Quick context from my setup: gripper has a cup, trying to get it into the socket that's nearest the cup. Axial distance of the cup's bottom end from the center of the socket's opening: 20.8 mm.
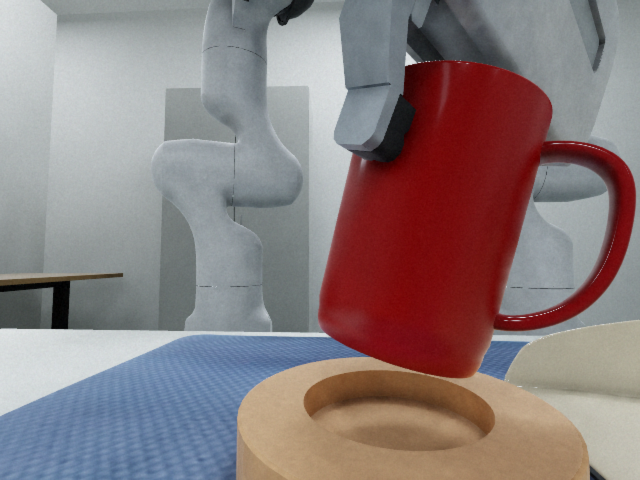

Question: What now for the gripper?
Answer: Tilt the cup's back end 15 deg left, pivoting on its lower end. Then guide it straight in.
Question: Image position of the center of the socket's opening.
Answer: (393, 399)
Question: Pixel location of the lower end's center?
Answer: (392, 343)
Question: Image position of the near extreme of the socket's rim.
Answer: (394, 449)
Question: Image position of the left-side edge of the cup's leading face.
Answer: (318, 321)
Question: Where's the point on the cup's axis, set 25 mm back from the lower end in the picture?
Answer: (407, 282)
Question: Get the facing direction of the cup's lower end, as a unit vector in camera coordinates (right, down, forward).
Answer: [-0.25, 0.97, -0.04]
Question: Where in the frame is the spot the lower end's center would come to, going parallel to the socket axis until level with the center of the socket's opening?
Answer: (392, 398)
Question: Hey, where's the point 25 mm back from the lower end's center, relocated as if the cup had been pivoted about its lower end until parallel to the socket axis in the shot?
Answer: (391, 280)
